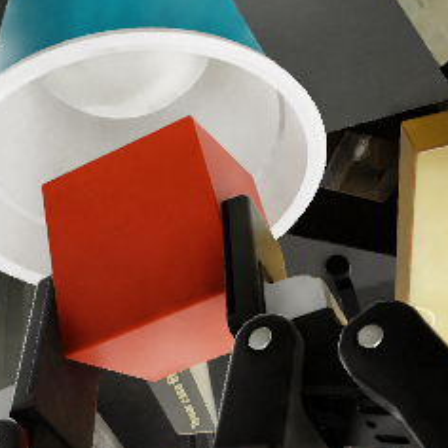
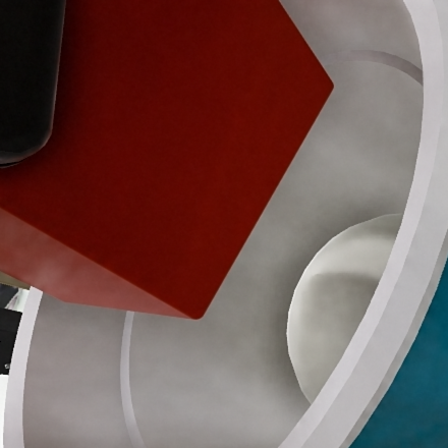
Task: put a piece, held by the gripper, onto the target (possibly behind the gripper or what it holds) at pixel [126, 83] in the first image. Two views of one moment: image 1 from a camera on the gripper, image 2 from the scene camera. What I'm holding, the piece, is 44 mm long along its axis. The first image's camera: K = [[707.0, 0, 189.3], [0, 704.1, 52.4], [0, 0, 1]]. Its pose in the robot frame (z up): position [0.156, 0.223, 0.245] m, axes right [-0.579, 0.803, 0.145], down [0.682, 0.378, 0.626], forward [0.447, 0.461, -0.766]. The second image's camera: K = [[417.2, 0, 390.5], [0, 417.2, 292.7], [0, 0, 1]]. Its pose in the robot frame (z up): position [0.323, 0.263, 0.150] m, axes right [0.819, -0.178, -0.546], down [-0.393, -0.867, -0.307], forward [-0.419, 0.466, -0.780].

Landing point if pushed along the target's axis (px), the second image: (330, 271)
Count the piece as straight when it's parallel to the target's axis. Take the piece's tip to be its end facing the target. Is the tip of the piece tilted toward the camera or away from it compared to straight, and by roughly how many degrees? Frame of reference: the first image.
Toward the camera, 12°
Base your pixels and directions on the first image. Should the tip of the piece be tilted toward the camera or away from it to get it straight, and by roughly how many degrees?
Away from the camera, 12°
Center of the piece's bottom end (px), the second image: (195, 200)
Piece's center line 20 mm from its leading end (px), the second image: (78, 102)
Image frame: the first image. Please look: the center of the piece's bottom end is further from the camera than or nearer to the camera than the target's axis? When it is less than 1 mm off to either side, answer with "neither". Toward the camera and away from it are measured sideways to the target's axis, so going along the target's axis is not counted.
Further
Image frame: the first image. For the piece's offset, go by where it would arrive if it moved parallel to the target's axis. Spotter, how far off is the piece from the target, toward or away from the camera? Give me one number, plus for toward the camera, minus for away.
-4.5 mm
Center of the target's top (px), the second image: (330, 295)
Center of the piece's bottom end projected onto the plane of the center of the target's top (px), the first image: (141, 92)
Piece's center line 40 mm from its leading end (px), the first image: (187, 324)
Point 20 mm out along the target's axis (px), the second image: (263, 264)
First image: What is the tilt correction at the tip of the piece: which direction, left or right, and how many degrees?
Right, 5°
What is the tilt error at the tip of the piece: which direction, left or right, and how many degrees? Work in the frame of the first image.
Left, 5°
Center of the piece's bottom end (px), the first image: (153, 179)
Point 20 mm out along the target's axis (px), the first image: (131, 129)
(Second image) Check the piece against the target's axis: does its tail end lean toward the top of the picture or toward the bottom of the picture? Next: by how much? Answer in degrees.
Up, 13°
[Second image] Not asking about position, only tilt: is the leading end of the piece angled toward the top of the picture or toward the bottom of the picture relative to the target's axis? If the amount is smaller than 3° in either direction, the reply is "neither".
Down
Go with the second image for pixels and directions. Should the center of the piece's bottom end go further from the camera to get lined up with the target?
No
